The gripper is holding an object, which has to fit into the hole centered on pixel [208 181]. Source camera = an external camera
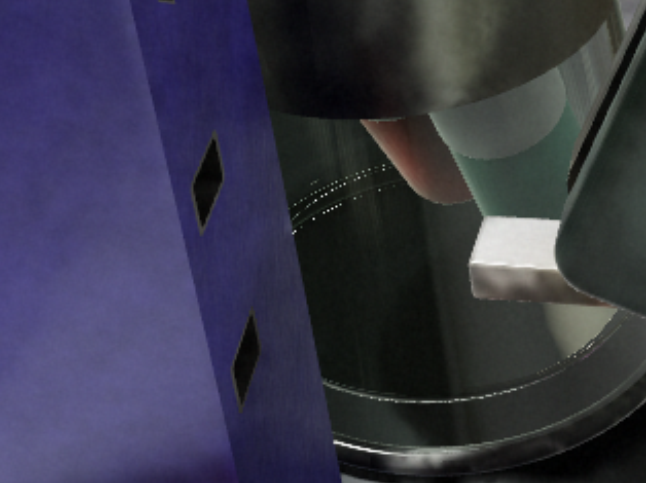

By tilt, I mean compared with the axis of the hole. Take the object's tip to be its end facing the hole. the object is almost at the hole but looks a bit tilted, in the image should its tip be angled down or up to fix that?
its tip should be angled down.

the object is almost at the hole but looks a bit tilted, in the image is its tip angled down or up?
its tip is angled up.

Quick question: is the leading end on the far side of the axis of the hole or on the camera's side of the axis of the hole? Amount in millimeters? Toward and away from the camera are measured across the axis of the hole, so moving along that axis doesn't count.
6.5 mm to the far side

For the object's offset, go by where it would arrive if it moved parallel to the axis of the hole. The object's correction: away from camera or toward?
Toward the camera.

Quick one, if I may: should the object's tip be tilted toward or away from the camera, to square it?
Toward

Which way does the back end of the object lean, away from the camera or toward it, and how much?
Toward the camera, 4 degrees.

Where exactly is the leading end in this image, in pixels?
(477, 256)

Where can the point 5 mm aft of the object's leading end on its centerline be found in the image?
(533, 259)

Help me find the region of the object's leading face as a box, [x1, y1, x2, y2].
[466, 213, 487, 300]

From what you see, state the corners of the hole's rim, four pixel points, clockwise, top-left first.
(214, 135), (223, 177), (202, 229), (192, 186)

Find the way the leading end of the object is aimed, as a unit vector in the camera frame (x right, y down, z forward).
[-0.92, 0.02, 0.40]

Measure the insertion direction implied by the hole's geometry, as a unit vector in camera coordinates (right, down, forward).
[-0.94, 0.07, 0.33]

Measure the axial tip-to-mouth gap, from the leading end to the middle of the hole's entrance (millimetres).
23.2

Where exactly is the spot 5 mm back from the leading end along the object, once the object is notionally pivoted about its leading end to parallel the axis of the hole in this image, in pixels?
(534, 256)

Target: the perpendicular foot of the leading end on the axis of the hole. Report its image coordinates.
(462, 178)

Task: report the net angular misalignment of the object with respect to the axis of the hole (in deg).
5
